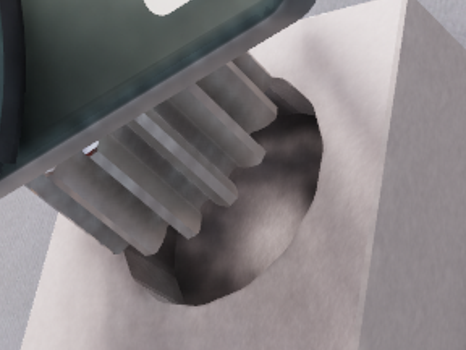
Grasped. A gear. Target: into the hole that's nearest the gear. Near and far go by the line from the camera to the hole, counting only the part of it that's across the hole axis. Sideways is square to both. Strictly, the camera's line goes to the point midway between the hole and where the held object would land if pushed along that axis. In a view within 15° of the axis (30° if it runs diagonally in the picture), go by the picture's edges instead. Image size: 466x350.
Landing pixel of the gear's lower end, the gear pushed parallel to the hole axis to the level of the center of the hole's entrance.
(195,164)

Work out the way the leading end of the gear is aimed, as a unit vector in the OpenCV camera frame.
[0.64, 0.56, 0.53]

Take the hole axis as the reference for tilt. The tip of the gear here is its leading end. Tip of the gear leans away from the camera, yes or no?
No

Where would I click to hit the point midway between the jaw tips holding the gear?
(123,66)

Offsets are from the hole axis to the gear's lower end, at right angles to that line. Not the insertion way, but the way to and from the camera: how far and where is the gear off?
7 mm too far from the camera

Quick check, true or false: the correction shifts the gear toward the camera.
True

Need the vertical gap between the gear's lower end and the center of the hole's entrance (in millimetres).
5 mm

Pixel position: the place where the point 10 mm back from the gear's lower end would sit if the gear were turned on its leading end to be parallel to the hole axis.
(139,125)

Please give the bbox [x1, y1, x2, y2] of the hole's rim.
[121, 74, 323, 305]

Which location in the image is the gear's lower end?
(176,151)

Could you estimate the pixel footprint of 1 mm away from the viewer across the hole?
3.9

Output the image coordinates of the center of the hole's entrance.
(215,185)

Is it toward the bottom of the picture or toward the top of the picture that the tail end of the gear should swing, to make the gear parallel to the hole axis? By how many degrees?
Down, 6°
